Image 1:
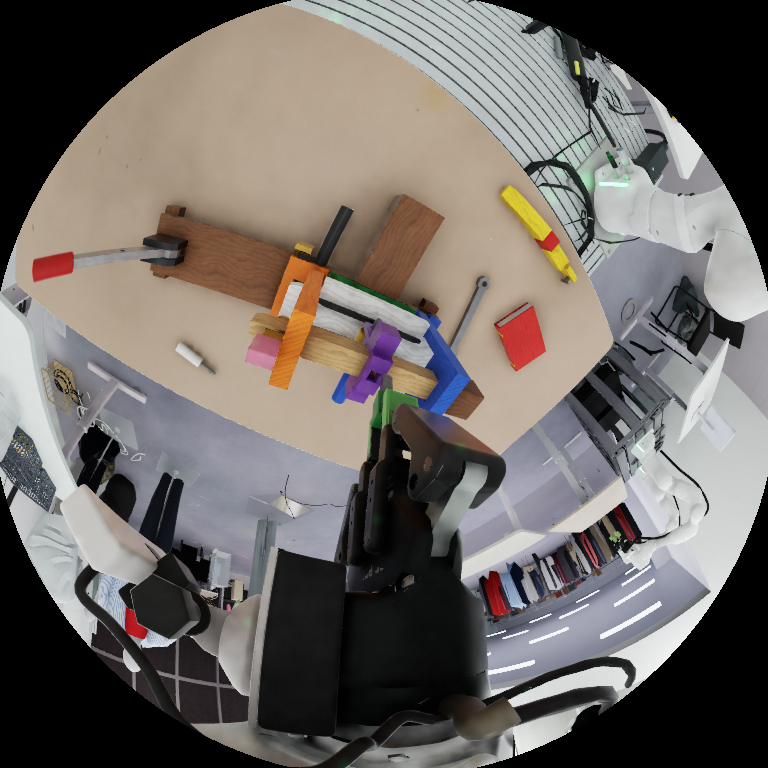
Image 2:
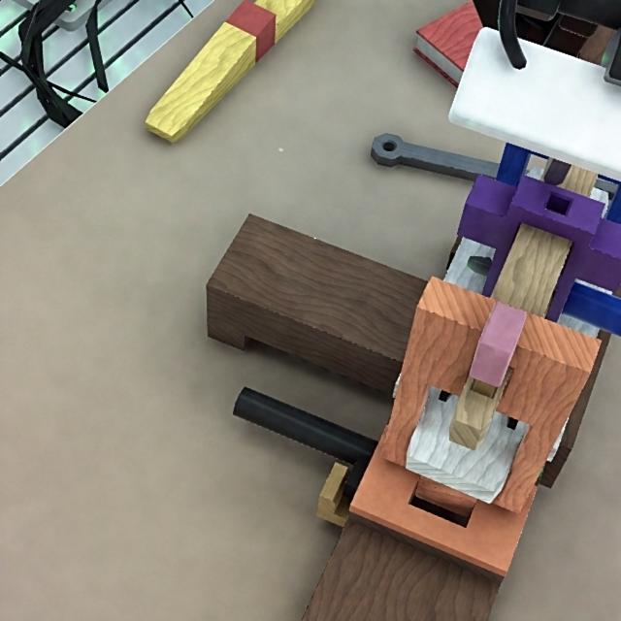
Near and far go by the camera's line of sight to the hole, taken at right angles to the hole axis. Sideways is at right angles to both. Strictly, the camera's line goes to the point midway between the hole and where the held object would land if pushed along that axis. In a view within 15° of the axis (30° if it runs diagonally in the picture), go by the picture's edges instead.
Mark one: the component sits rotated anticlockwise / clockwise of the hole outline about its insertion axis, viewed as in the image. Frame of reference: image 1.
anticlockwise

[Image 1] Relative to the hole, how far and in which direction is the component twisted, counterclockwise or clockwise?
It's twisted 10.7° counterclockwise.

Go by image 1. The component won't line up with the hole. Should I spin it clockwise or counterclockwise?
Spin it 10.7° clockwise.

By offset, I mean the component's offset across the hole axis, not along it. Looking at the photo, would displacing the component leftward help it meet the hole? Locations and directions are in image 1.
Yes

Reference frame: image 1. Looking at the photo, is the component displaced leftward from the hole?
No

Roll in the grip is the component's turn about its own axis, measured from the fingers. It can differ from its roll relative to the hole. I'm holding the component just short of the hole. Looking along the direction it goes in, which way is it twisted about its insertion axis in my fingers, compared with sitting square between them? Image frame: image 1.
Counterclockwise

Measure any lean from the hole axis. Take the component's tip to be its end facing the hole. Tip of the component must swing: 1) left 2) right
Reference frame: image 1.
1
